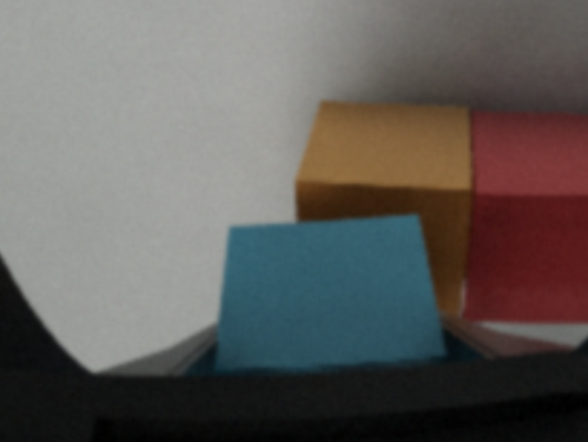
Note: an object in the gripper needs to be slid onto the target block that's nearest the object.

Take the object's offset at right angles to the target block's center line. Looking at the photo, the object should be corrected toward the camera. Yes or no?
Yes
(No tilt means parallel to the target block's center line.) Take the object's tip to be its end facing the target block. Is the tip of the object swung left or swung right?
It's swung left.
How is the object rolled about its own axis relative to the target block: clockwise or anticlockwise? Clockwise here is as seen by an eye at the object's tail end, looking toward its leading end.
Anticlockwise
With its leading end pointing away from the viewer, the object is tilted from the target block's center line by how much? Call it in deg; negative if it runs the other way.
-2
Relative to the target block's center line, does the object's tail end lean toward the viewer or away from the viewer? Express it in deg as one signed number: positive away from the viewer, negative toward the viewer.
+2
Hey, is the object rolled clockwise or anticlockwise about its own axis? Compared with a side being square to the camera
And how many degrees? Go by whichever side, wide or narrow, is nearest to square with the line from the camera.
Anticlockwise, 2°
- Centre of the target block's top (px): (381, 254)
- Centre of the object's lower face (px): (329, 288)
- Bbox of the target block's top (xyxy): [293, 179, 473, 320]
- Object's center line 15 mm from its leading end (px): (331, 336)
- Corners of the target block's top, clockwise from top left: (293, 179), (473, 189), (459, 320), (299, 309)
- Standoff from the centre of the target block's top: 13.1 mm
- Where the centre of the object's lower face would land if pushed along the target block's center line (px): (336, 252)
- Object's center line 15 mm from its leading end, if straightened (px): (319, 333)
